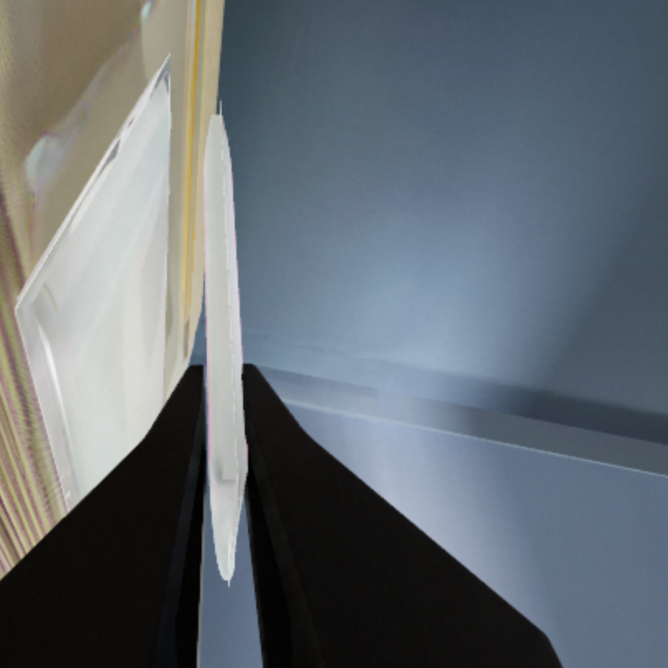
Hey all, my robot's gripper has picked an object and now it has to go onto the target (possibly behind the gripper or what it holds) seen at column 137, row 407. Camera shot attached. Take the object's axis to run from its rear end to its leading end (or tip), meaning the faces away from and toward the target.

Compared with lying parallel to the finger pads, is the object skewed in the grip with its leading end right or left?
left
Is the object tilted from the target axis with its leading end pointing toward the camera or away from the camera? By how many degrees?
0°
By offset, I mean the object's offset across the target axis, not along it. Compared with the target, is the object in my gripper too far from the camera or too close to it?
It's too far from the camera.
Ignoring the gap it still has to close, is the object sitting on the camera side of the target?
No
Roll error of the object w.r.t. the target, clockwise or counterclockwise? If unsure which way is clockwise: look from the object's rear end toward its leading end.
counterclockwise
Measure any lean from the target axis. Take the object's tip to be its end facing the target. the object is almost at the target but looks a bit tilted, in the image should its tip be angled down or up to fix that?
its tip should be angled up.
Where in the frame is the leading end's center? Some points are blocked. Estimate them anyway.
(210, 424)
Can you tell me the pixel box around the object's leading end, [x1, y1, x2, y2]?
[197, 155, 218, 579]
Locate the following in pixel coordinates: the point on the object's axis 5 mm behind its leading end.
(224, 423)
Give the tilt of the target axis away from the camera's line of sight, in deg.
81°
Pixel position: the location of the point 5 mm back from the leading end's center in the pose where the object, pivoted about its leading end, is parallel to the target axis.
(224, 427)
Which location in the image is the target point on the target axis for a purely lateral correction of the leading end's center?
(209, 421)
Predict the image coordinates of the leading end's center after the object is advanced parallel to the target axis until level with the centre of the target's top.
(144, 411)
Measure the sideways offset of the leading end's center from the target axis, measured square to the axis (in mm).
17.6 mm
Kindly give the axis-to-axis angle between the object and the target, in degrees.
13°
